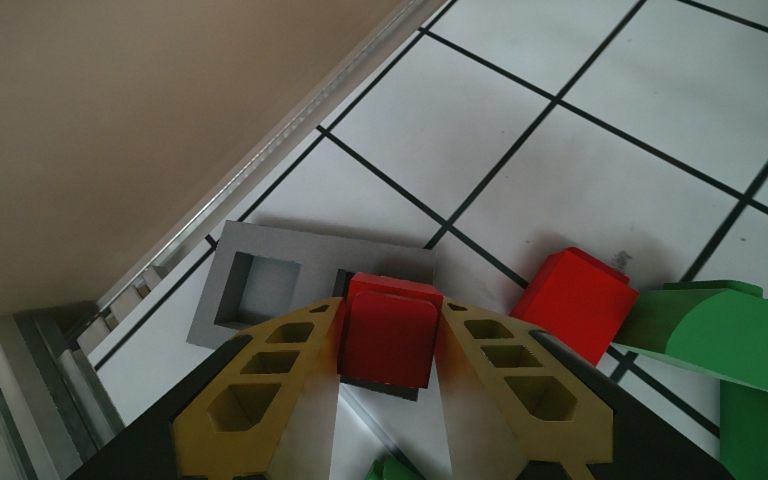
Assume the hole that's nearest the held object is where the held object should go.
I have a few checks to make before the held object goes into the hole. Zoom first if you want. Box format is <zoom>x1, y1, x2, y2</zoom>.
<zoom>280, 210, 530, 460</zoom>
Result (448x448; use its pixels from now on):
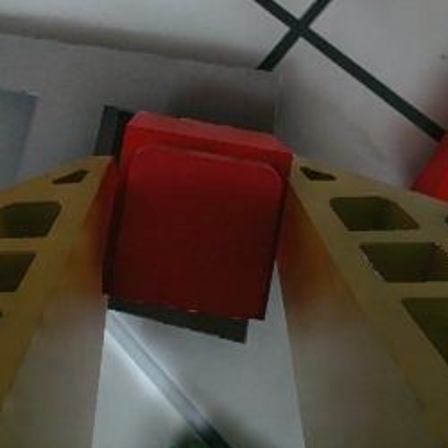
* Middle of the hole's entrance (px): (157, 189)
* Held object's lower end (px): (193, 190)
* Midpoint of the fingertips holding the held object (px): (192, 172)
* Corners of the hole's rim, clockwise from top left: (104, 104), (242, 128), (218, 285), (72, 250)
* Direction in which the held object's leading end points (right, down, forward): [-0.01, 0.00, 1.00]
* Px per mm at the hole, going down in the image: 4.2
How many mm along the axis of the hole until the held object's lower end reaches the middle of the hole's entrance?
Hard to tell when looking along the axis: about 5 to 18 mm. A look from the side would settle it.
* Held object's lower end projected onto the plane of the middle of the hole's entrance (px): (196, 188)
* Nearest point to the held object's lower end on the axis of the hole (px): (151, 191)
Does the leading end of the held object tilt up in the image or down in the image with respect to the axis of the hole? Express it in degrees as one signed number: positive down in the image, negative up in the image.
-14
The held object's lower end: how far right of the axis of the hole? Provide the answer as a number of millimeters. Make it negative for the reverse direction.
10
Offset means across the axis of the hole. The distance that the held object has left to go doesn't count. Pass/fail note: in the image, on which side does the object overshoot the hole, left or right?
Right
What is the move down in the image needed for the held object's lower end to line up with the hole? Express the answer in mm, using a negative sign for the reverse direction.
0
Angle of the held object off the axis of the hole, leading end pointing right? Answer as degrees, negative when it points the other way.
-8
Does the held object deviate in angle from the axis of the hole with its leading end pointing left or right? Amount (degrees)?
8° left
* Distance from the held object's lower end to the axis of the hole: 10 mm
